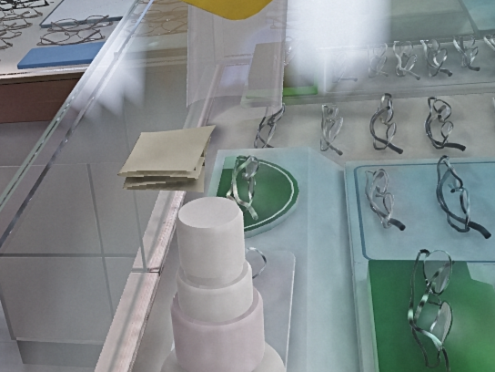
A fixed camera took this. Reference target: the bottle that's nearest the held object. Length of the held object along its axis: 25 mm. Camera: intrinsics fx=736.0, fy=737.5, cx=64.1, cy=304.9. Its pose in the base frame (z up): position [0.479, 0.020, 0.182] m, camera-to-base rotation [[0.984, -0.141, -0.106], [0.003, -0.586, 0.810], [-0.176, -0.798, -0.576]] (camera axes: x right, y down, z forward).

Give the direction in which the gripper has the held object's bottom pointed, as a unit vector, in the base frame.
[-0.10, -0.11, -0.99]

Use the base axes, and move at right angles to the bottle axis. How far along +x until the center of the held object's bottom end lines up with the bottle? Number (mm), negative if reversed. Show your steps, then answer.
Move right ≈ -5.5 mm, along [0.99, -0.14, 0.00]
Move farther from the camera ≈ -2.3 mm, along [0.14, 0.99, 0.00]
x: -5.5 × 0.99 + -2.3 × 0.14 = -5.8 mm
Answer: -5.8

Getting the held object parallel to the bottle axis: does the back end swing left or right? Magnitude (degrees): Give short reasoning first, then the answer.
Bottom at (233, 107)
10 mm back along its center line: (235, 48)
If it were straight, that would be at (230, 50)
The difference has a component of 5.1 px right
At about 6.1 px/mm, that's 5.1 / 6.1 = 0.8 mm
Its back end leans asin(0.8 / 10) = 5° that way, so its bottom points left
Answer: left, 5°

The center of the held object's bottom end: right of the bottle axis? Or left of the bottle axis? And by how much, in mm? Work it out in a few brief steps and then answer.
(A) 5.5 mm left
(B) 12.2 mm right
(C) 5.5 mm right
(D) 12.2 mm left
Bottom at (233, 107), bottle at (208, 211)
Gap along the axis ≈ 19.2 mm
Pushed straight on, it lands at (237, 202)
Its miss has a component of 29.7 px right
Scale that way ≈ 5.36 px/mm
Offset = 29.7 / 5.36 = 5.5 mm
Answer: C

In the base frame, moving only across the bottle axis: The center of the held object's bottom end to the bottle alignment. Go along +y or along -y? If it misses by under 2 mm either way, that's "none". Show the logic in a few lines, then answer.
Move right ≈ -5.5 mm, along [0.99, -0.14, 0.00]
Move farther from the camera ≈ -2.3 mm, along [0.14, 0.99, 0.00]
y: -5.5 × -0.14 + -2.3 × 0.99 = -1.5 mm
Answer: none

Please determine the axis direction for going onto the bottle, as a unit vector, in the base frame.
[0.00, 0.00, -1.00]

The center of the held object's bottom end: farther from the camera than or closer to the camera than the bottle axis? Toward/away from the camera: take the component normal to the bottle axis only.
farther

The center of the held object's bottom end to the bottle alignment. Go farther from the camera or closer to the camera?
closer

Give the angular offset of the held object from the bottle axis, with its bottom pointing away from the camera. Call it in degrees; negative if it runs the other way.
-7

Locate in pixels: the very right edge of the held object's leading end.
(281, 105)

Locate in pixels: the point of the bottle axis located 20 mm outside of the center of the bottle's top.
(201, 111)

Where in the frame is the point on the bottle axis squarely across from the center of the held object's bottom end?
(201, 116)
